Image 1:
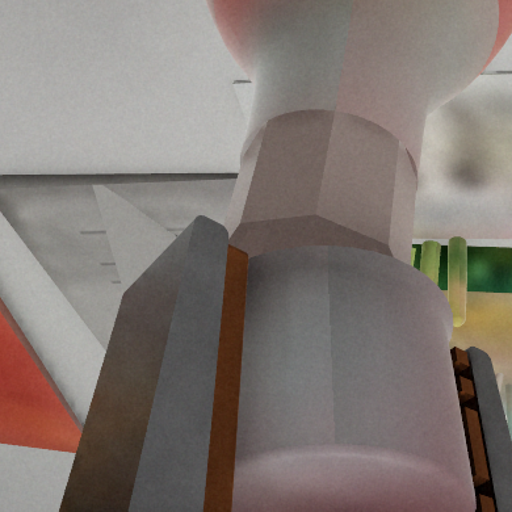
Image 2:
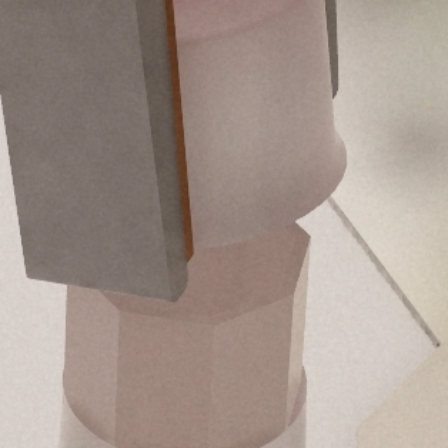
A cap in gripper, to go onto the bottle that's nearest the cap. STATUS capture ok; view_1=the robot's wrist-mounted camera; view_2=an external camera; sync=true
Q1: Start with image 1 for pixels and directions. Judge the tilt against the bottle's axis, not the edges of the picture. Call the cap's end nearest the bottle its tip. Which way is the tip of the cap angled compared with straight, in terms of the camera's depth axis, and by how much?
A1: Away from the camera, 5.9°
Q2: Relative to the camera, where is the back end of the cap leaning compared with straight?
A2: Toward the camera
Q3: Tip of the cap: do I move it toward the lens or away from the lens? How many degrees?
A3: Toward the lens, 5.9°
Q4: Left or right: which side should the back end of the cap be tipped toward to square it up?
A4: Left
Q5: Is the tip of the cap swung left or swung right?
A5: It's swung left.
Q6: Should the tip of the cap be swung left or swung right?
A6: It should be swung right.
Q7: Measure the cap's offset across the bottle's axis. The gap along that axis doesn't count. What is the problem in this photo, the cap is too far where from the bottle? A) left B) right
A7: B
